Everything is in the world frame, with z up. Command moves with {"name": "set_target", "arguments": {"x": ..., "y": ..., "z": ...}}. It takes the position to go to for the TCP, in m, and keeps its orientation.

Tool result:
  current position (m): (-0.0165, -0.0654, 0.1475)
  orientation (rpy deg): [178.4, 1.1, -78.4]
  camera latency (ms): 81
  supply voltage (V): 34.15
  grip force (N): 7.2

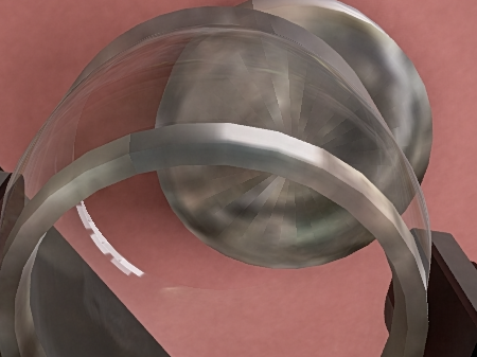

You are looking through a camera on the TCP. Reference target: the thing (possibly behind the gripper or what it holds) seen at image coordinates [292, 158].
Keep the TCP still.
{"name": "set_target", "arguments": {"x": -0.0165, "y": -0.0654, "z": 0.1475}}
